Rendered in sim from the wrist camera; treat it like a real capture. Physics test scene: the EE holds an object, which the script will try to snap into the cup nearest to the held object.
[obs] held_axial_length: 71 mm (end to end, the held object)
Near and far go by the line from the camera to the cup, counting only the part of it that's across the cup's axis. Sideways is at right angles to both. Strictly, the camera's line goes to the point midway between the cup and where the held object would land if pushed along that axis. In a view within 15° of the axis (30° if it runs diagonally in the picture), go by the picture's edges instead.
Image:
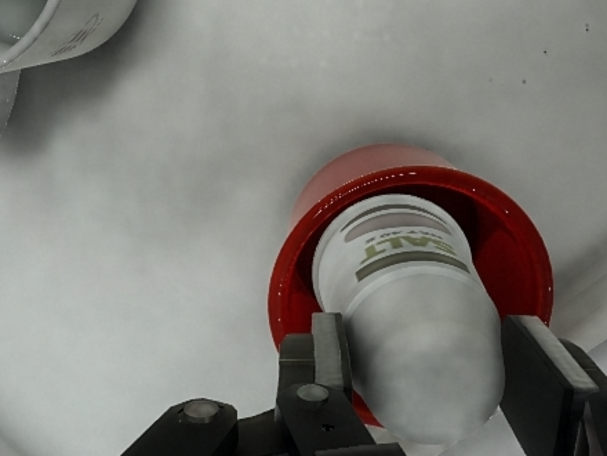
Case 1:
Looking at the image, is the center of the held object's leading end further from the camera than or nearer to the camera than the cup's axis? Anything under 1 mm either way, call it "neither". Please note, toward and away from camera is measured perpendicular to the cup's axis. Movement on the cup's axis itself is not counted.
nearer
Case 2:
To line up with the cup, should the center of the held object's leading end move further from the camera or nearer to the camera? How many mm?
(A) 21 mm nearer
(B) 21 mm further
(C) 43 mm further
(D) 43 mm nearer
B
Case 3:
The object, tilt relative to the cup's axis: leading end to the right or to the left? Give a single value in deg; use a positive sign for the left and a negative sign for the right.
0
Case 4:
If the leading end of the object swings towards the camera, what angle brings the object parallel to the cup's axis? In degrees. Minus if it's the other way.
-1
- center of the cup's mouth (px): (409, 306)
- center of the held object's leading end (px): (390, 270)
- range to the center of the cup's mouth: 24.2 cm
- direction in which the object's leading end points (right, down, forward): [0.02, -0.36, 0.93]
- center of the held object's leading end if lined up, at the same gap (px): (419, 331)
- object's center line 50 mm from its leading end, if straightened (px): (418, 345)
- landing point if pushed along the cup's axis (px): (383, 249)
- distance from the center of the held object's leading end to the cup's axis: 21 mm
